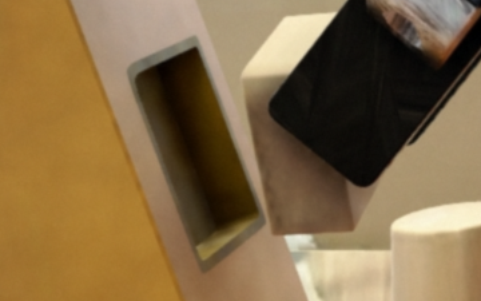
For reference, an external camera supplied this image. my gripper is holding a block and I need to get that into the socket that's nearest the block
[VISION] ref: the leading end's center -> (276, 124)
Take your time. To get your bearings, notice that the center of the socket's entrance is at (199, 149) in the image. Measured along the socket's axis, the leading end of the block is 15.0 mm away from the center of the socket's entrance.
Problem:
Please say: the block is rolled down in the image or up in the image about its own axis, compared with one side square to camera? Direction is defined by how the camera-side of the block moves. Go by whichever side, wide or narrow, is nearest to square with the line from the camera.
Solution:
Down
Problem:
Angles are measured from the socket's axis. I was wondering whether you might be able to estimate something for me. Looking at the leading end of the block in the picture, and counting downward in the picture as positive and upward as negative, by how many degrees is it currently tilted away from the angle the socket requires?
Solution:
-13°
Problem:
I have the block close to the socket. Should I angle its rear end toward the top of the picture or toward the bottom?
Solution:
Top
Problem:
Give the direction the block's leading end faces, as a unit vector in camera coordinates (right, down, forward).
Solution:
[-0.96, 0.08, 0.26]
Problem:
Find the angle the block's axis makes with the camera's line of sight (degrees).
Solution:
72°
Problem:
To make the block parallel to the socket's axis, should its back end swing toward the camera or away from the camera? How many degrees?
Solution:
Toward, 1°
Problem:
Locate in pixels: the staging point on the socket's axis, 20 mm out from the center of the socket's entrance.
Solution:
(302, 113)
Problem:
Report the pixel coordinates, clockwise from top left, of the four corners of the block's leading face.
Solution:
(283, 15), (312, 169), (270, 238), (236, 74)
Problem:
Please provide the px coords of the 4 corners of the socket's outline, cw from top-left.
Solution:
(130, 75), (196, 45), (261, 216), (201, 262)
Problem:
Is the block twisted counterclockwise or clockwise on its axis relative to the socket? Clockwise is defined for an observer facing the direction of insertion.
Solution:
Counterclockwise
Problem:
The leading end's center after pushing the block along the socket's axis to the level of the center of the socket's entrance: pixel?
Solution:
(199, 151)
